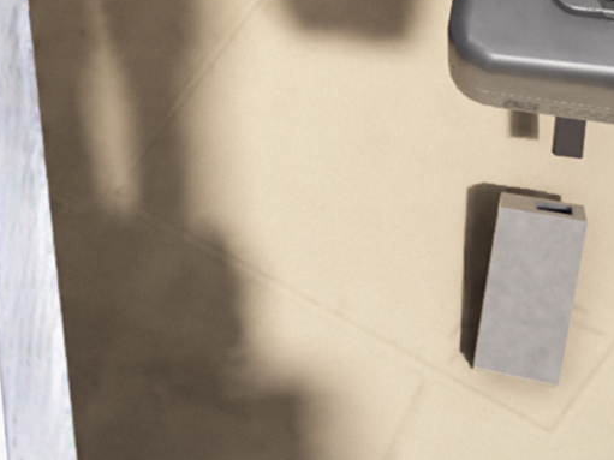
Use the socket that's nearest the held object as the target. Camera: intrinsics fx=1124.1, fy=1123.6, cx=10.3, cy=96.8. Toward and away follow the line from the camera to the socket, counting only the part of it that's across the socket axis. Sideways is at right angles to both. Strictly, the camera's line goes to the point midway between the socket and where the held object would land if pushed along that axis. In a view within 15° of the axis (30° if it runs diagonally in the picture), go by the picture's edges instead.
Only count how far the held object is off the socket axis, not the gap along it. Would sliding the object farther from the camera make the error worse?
No

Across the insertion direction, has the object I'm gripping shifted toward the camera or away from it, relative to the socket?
It has shifted toward the camera.

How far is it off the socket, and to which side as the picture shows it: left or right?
0.9 mm to the right

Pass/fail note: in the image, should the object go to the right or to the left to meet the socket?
To the left

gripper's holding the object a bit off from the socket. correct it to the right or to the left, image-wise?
to the left

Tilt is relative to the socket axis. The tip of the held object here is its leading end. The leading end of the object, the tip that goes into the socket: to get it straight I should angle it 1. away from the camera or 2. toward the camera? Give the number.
1
